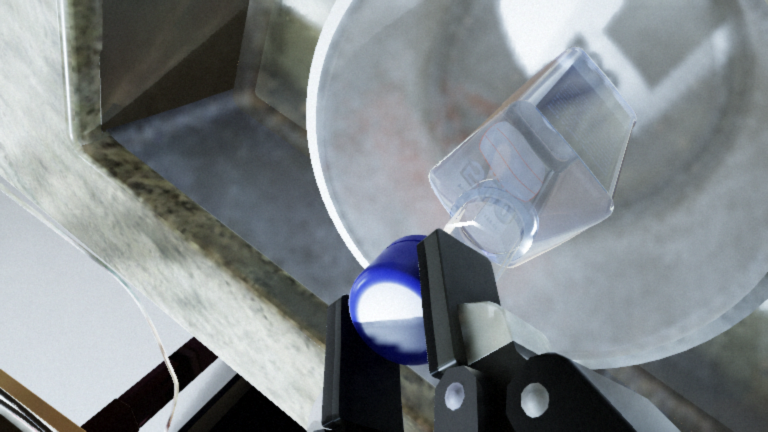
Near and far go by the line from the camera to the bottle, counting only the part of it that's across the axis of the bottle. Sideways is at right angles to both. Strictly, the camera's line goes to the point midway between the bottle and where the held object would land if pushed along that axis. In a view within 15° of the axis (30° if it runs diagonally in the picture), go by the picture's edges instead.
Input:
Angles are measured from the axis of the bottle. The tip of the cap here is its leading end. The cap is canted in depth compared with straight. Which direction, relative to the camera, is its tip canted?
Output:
Away from the camera
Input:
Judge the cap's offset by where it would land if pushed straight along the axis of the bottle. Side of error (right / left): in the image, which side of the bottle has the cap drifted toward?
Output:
Left
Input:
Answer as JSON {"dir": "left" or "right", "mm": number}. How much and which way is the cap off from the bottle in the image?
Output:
{"dir": "left", "mm": 6.6}
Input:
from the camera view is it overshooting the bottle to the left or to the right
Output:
to the left
